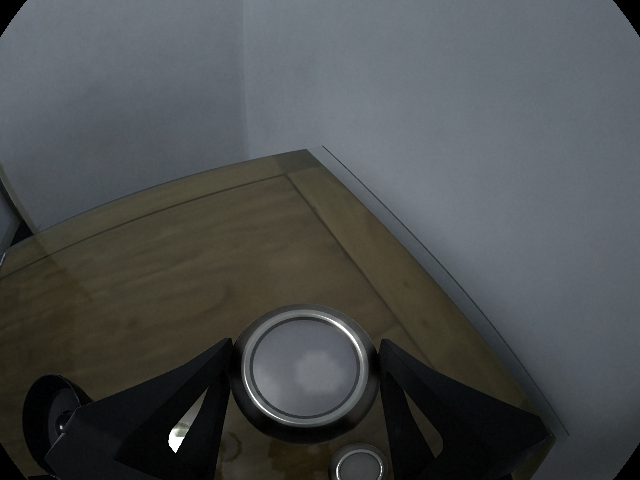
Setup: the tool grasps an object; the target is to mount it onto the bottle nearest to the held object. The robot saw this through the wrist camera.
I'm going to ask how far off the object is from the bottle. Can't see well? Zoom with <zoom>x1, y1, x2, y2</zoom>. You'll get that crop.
<zoom>180, 180, 480, 480</zoom>
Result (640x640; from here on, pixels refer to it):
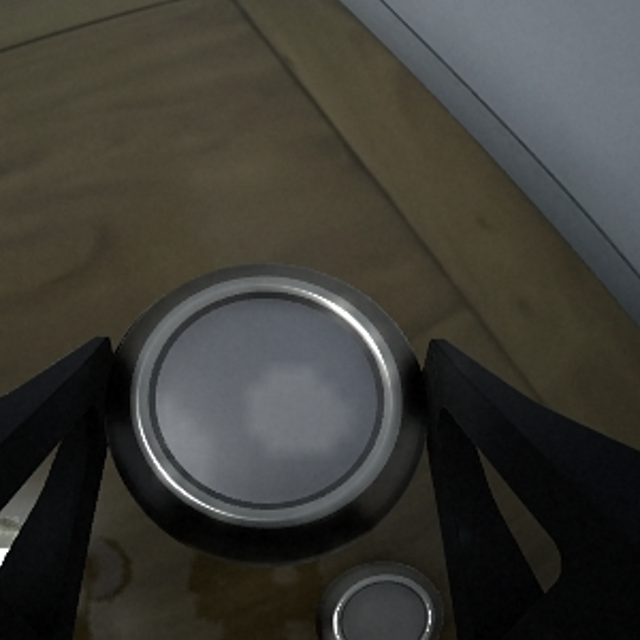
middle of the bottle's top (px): x=244, y=395
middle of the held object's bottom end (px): x=266, y=411
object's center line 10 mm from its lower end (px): x=266, y=398
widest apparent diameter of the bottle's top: 287 px
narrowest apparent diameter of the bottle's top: 263 px
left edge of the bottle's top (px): x=102, y=386
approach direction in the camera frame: [-0.07, 0.69, 0.72]
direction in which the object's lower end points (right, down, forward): [-0.05, 0.69, 0.72]
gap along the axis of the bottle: 1.0 mm
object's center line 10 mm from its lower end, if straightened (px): x=267, y=398
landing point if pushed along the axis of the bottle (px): x=266, y=412

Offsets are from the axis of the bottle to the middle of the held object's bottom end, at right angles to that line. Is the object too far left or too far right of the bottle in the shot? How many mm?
Right, 4.3 mm

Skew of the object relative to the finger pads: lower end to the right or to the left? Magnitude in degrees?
0°

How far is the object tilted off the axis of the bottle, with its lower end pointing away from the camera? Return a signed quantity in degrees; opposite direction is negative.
0

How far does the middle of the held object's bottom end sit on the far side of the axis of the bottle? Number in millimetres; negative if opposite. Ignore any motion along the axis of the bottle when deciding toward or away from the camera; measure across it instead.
-3.7

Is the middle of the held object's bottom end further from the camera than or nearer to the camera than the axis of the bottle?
nearer

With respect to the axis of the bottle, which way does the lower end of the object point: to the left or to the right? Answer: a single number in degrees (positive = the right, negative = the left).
1
